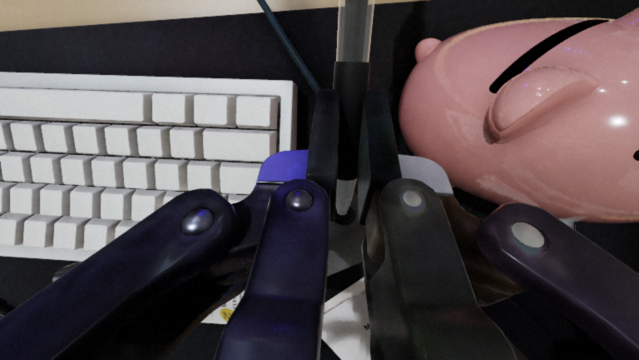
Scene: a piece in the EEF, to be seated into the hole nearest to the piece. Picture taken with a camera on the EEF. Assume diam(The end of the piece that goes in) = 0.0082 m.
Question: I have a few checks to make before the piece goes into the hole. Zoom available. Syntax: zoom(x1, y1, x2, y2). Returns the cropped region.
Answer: zoom(260, 170, 400, 310)
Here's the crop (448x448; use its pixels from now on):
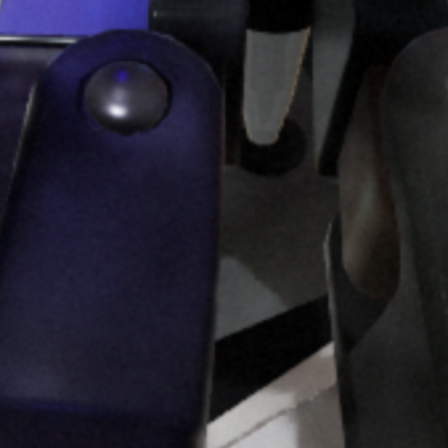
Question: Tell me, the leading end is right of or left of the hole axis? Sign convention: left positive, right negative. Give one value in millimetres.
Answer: 0.6
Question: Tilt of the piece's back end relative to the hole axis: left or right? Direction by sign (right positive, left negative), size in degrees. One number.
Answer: -3
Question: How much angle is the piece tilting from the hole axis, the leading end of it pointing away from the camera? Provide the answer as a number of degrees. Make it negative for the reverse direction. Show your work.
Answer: Leading end at [262, 136]
10 mm back along its center line: [267, 67]
If it were straight, that would be at [269, 83]
The difference has a component of 18.8 px farther from the camera
At about 6.16 px/mm, that's 18.8 / 6.16 = 3.1 mm
Its back end leans asin(3.1 / 10) = 18° that way, so its leading end points closer to the camera
=> -18
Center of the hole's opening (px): [266, 142]
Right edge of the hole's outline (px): [307, 148]
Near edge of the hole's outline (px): [262, 175]
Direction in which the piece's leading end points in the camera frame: [-0.02, 0.90, 0.44]
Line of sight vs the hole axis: 38°
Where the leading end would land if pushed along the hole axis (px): [259, 162]
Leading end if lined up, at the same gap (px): [269, 116]
